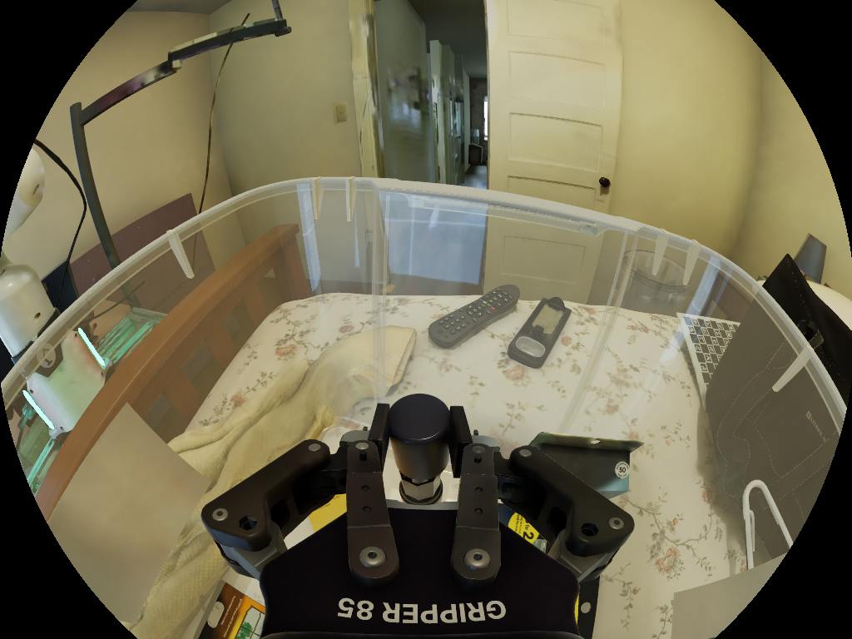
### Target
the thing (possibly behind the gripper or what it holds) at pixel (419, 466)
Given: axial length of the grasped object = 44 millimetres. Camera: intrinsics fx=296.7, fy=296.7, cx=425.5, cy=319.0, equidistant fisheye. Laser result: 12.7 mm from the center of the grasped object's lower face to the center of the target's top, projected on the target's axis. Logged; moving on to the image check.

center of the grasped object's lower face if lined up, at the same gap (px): [418, 458]
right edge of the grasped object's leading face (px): [449, 453]
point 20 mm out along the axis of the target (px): [417, 453]
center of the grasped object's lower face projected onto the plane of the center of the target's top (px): [422, 464]
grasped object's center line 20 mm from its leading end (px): [420, 439]
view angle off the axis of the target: 24 degrees

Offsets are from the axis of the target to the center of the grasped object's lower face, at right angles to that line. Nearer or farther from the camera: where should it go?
nearer
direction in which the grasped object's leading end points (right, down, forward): [0.03, 0.82, 0.56]
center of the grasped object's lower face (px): [421, 456]
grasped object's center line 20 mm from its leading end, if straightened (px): [420, 441]

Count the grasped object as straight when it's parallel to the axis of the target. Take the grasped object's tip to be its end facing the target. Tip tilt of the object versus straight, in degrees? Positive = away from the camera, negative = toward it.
-4°

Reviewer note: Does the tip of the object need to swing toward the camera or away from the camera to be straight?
The tip needs to swing 4° away from the camera.
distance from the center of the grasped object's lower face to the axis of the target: 3 mm
